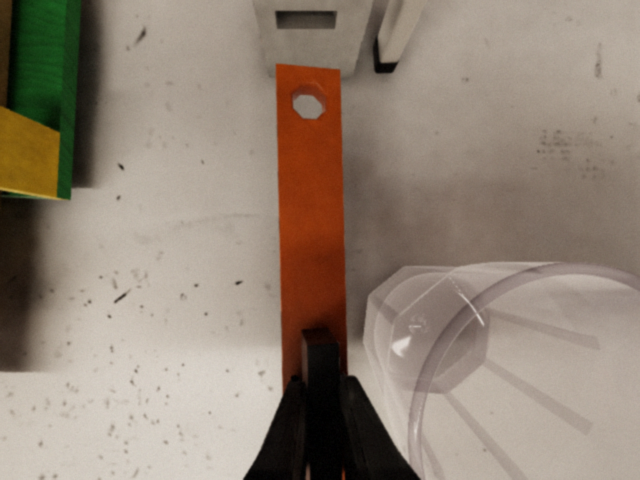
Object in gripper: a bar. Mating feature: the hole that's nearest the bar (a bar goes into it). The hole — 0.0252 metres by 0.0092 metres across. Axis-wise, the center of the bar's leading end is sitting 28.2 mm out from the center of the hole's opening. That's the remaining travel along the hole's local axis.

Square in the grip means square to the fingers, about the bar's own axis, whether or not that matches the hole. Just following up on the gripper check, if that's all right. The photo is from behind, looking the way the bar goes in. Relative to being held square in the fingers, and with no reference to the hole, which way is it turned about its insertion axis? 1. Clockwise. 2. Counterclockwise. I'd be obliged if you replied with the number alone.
1
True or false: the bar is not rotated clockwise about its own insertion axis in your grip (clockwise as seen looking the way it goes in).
False
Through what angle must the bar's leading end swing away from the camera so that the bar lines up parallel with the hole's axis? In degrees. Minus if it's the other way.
0
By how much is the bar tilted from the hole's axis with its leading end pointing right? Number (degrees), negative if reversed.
1
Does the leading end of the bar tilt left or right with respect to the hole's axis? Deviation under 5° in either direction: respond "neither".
neither
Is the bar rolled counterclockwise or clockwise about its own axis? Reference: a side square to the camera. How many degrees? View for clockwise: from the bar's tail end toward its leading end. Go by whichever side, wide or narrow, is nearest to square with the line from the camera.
8° clockwise
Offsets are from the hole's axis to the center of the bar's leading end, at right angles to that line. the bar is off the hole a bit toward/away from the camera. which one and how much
toward, 9.5 mm
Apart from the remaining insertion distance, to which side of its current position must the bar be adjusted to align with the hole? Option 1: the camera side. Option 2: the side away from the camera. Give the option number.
2
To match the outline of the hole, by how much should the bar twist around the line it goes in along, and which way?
Anticlockwise, 7°.
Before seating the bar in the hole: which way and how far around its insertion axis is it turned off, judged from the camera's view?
clockwise 7°
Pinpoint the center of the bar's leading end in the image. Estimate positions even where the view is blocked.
(307, 72)
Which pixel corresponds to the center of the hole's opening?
(306, 20)
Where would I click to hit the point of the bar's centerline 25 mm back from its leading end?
(308, 137)
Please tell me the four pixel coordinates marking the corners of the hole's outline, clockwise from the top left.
(274, 10), (337, 10), (334, 29), (277, 28)
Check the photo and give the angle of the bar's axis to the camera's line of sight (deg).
57
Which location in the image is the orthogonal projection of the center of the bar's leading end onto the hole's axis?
(308, 87)
